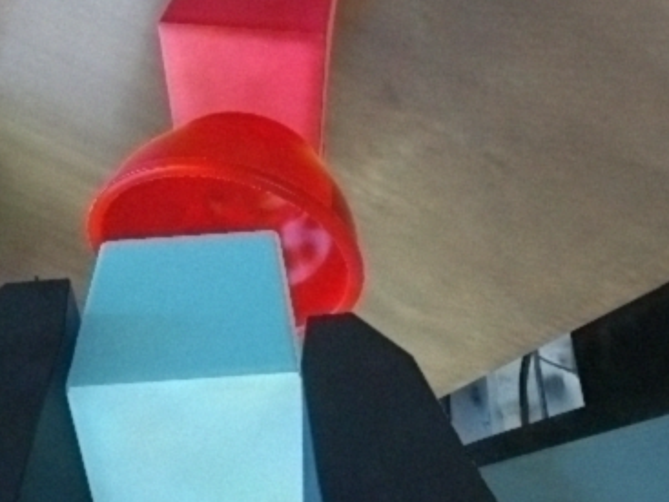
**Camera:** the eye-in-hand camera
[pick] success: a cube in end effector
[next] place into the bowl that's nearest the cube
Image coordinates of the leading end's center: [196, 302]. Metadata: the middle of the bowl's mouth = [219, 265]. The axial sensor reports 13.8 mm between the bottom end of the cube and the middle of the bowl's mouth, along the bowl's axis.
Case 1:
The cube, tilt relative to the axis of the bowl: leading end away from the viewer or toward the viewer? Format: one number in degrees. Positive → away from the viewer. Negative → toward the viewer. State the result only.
18.6
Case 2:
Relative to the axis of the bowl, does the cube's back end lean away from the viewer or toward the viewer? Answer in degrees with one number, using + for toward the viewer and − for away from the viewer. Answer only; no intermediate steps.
18.6
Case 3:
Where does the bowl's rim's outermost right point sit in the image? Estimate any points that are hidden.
[342, 302]
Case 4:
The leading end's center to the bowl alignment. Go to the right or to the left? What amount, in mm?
1.8 mm right
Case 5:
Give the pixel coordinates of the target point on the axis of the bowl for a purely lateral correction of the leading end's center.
[198, 341]
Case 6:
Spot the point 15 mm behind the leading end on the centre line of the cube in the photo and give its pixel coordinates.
[195, 394]
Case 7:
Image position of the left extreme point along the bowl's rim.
[99, 230]
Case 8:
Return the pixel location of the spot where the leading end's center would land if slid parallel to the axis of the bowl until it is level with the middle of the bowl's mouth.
[219, 224]
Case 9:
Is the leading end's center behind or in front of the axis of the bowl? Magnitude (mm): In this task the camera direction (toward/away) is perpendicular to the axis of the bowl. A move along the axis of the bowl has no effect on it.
10.8 mm in front
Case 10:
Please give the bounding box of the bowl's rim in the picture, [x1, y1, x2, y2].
[99, 177, 348, 335]
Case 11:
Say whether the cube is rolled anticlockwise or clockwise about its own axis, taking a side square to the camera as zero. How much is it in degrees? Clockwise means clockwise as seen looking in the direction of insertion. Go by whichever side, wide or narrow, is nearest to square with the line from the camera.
5.4° anticlockwise
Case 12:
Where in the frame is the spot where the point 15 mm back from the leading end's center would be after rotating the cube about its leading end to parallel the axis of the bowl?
[165, 411]
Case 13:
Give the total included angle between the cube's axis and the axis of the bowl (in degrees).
21.4
